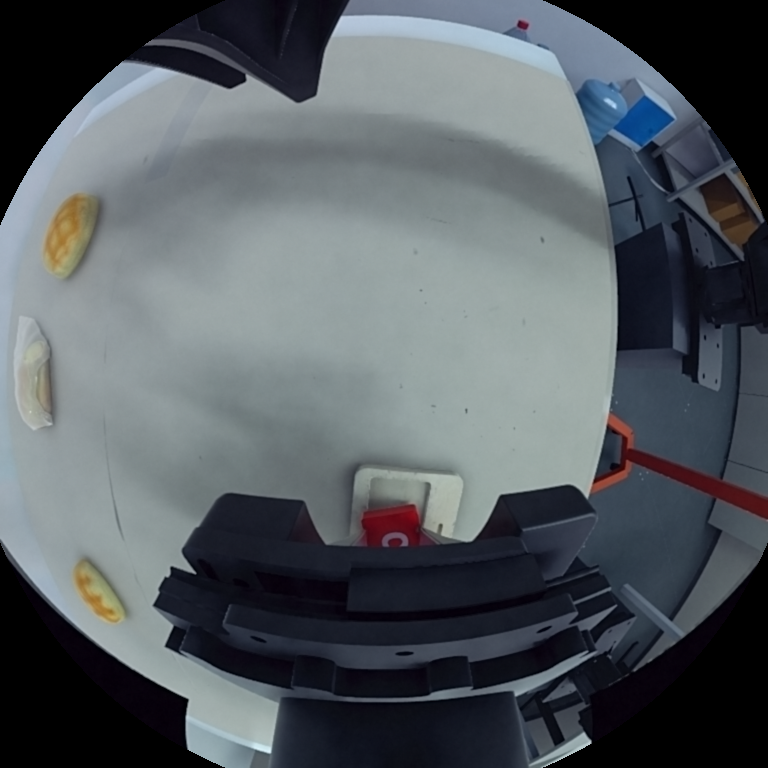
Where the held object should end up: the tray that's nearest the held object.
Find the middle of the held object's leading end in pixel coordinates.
(393, 530)

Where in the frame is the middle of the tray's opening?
(393, 531)

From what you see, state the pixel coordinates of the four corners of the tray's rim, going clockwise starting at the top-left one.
(370, 476), (432, 482), (413, 575), (360, 571)

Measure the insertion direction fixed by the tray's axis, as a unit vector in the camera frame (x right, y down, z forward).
[0.01, -0.06, 1.00]

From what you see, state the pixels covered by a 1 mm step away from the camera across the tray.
1.4

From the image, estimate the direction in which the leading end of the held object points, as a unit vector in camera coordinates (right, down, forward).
[0.01, -0.05, 1.00]

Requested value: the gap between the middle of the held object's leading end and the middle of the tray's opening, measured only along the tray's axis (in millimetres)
0.6

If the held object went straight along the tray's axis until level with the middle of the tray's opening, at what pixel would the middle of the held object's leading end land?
(393, 529)

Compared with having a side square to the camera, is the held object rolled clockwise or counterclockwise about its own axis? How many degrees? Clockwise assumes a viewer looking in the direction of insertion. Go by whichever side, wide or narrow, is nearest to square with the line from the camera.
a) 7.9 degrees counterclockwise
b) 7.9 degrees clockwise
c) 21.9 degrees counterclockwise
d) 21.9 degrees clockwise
a

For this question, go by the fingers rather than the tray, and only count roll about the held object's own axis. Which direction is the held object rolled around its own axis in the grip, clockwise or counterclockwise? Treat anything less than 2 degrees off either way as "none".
counterclockwise

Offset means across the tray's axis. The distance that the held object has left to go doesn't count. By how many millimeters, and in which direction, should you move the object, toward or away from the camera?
1.5 mm away from the camera

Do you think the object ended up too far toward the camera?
Yes

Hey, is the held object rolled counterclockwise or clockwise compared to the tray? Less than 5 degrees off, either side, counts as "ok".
counterclockwise

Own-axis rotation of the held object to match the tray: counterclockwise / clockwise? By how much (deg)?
17.1 degrees clockwise

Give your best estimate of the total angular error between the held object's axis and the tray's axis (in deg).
0.2
